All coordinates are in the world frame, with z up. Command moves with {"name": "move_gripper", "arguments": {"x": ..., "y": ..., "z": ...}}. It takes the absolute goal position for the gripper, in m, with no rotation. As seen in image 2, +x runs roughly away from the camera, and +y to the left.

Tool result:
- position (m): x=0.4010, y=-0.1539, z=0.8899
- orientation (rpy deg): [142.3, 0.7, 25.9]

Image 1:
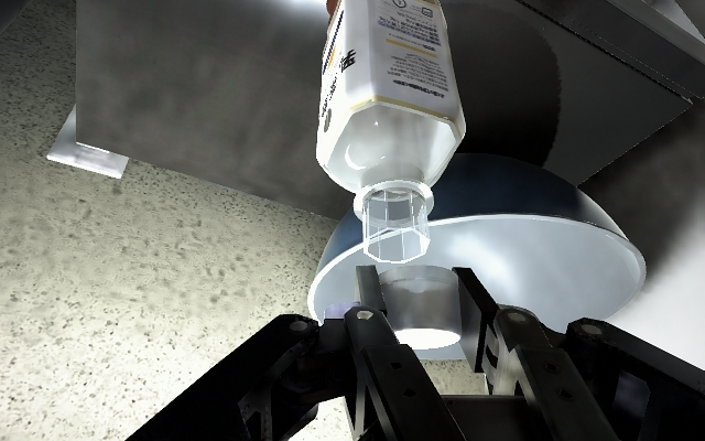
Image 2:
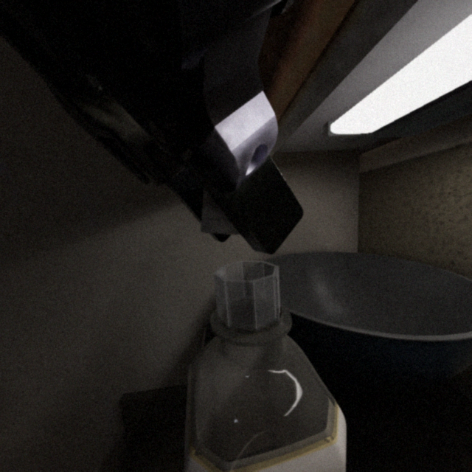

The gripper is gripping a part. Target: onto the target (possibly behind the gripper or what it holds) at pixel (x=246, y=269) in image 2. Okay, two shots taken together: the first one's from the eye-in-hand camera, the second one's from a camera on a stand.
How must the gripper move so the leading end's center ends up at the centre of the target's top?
{"name": "move_gripper", "arguments": {"x": 0.3950, "y": -0.1559, "z": 0.8754}}
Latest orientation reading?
[142.3, 0.7, 25.9]
